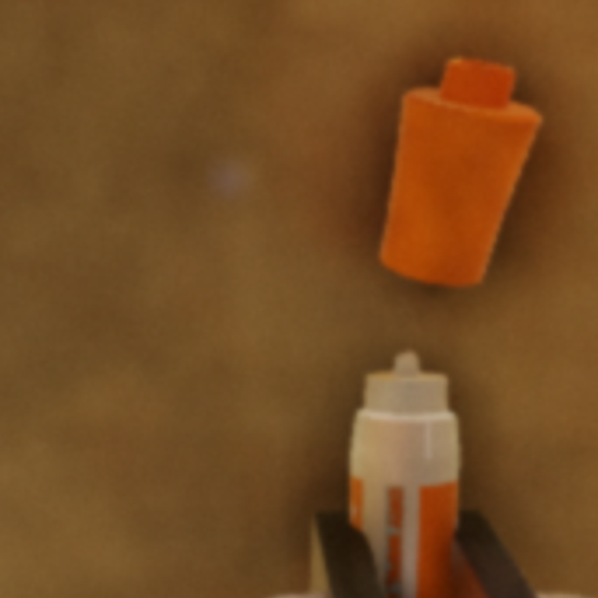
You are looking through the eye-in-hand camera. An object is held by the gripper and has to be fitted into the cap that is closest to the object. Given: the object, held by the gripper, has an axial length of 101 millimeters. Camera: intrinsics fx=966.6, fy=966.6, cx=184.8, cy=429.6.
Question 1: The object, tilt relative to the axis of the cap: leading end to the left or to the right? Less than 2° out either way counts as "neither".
left
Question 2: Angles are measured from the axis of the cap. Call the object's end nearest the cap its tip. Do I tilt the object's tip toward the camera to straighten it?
Yes.
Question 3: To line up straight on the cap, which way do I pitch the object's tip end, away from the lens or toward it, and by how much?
Toward the lens, 16°
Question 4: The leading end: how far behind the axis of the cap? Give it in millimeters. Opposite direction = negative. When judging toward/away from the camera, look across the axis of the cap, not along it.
2.5
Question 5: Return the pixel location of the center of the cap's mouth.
(431, 266)
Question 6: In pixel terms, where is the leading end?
(407, 352)
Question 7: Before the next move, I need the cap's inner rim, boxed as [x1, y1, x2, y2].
[385, 250, 477, 283]
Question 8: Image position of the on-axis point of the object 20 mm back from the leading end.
(403, 474)
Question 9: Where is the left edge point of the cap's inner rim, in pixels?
(384, 256)
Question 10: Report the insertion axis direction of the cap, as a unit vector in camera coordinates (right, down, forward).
[0.12, -0.87, -0.48]
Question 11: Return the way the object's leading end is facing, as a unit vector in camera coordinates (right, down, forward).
[-0.01, -0.98, -0.17]
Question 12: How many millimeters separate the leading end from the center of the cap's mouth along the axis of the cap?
15.2 mm
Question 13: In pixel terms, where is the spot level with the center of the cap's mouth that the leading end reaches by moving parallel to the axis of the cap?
(430, 261)
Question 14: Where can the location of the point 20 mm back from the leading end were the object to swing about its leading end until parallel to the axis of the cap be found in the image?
(380, 458)
